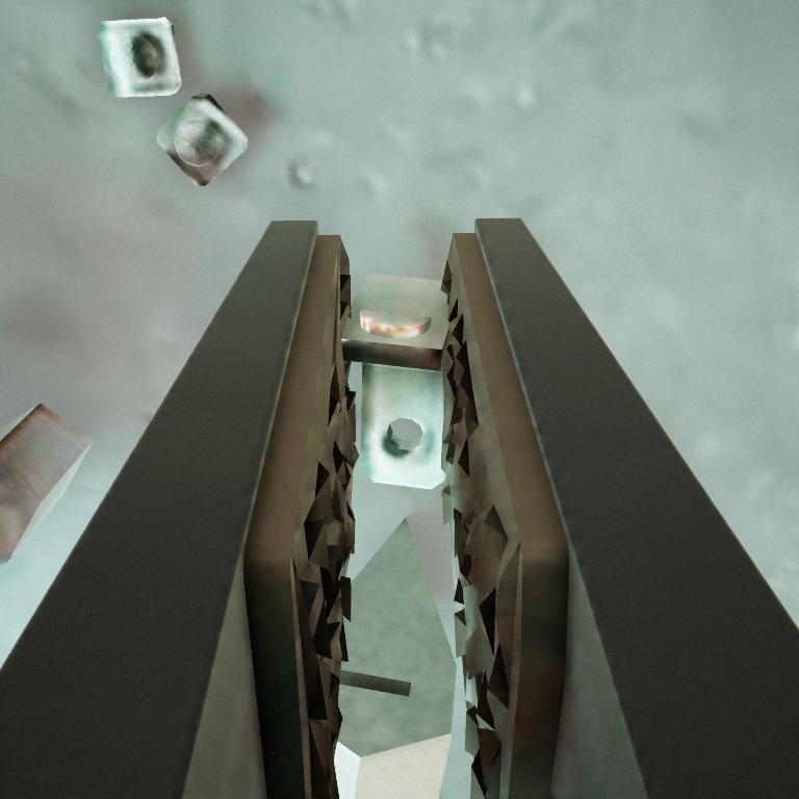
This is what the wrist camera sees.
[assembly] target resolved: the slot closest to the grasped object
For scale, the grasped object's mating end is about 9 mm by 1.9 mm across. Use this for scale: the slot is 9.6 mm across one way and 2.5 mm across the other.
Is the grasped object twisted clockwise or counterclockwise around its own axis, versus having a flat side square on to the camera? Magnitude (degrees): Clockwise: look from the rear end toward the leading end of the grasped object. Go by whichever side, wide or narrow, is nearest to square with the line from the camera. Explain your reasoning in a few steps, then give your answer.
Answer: Across its leading end, its midline runs from [361, 475] to [446, 486]
Square to the camera, that would run from [361, 478] to [447, 482]
So it's rolled about 8° clockwise
Answer: 8 degrees clockwise
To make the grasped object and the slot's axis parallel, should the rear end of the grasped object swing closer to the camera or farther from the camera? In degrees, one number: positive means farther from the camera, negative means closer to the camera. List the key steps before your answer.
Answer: Leading end at [404, 480]
20 mm back along its center line: [412, 302]
If it were straight, that would be at [431, 302]
The difference has a component of 1.9 px closer to the camera
At about 3.89 px/mm, that's 1.9 / 3.89 = 0.5 mm
Its rear end leans asin(0.5 / 20) = 1° that way, so its leading end points farther from the camera
Answer: 1
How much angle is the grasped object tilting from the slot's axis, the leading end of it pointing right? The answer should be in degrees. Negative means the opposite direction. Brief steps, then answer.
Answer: Leading end at [404, 480]
20 mm back along its center line: [412, 302]
If it were straight, that would be at [431, 302]
The difference has a component of 18.0 px left
At about 10.68 px/mm, that's 18.0 / 10.68 = 1.7 mm
Its rear end leans asin(1.7 / 20) = 5° that way, so its leading end points right
Answer: 5
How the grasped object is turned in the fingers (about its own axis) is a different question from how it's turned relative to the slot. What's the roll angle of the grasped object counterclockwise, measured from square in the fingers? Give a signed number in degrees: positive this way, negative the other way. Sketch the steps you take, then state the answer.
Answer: Across its leading end, its midline runs from [361, 475] to [446, 486]
Square in the fingers, that would run from [360, 479] to [447, 481]
So it's rolled about 10° clockwise
Answer: -10
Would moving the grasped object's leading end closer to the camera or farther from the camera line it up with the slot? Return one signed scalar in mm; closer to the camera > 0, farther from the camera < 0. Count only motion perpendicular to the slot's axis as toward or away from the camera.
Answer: -8.4
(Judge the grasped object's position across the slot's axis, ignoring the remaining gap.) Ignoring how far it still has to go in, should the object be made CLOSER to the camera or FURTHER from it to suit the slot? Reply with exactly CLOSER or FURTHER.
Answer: FURTHER
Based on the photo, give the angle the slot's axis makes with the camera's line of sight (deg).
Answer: 45
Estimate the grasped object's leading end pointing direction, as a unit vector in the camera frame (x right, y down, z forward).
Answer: [-0.04, 0.88, 0.48]
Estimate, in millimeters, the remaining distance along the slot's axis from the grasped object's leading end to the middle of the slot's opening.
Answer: 37.4 mm
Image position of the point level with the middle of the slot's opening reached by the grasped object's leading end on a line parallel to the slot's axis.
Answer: [365, 732]
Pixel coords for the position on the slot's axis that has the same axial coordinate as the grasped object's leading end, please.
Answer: [411, 440]
